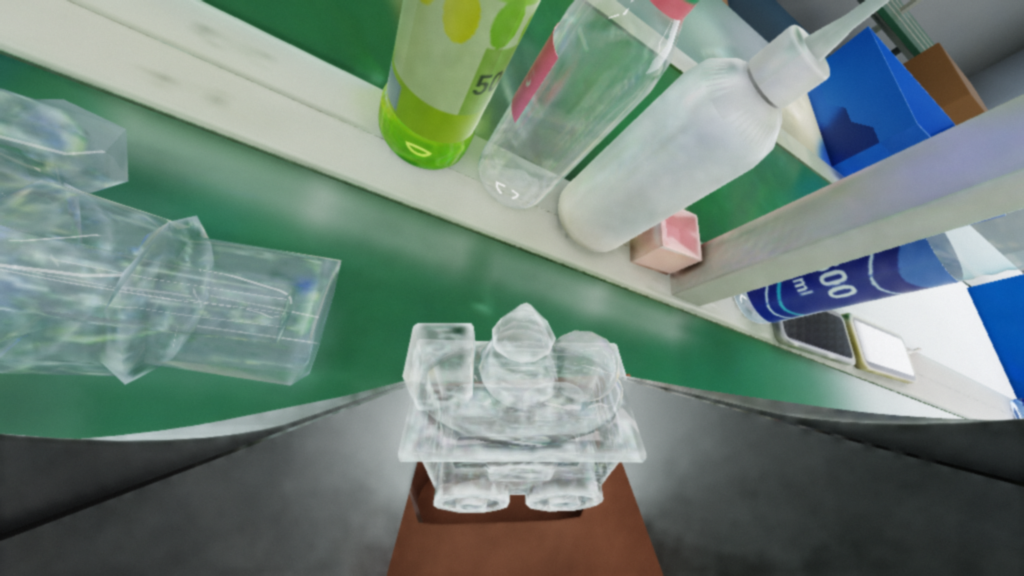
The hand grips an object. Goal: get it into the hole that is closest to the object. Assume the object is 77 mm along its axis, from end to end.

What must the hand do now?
Tilt the object's tail end 10° farther from the camera, pivoting on its leading end. Shift the object 6 mm left. Then guide it straight in.

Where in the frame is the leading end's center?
[516, 457]

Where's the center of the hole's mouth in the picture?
[500, 464]

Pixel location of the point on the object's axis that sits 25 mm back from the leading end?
[516, 426]

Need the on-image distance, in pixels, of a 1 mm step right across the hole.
2.9

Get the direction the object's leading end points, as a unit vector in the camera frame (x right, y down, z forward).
[0.01, 0.70, 0.71]

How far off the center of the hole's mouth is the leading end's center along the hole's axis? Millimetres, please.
4 mm

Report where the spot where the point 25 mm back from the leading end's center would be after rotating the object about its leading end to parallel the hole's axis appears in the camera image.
[511, 412]

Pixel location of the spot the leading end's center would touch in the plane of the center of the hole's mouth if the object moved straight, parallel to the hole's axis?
[516, 463]

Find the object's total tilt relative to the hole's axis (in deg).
10
